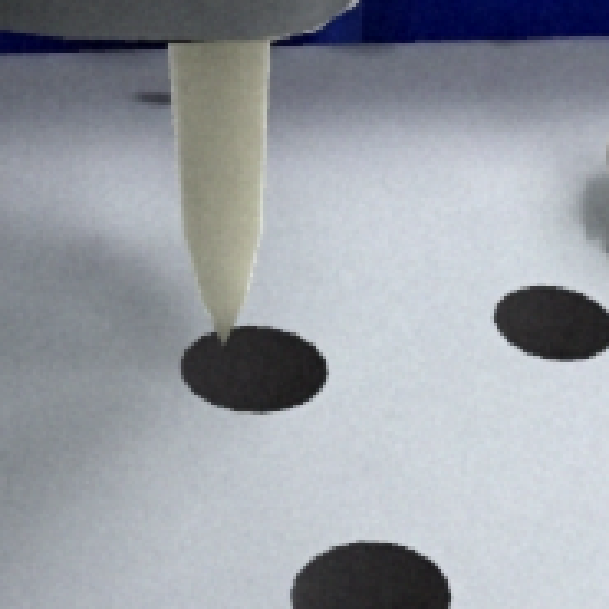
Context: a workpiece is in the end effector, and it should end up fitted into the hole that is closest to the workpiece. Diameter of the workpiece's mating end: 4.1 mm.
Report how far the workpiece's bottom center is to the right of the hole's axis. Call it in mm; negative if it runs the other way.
-2.1

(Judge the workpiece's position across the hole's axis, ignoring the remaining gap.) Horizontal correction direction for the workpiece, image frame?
right

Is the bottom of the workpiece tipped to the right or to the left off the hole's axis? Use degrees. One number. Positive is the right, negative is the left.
-1

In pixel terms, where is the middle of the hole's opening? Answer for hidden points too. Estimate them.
x=255, y=368

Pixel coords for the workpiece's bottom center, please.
x=223, y=346

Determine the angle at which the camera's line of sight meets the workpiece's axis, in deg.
49°

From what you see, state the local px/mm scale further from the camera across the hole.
8.6

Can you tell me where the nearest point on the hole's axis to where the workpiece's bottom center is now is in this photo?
x=255, y=351

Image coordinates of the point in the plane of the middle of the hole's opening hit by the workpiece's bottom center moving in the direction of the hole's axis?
x=224, y=363
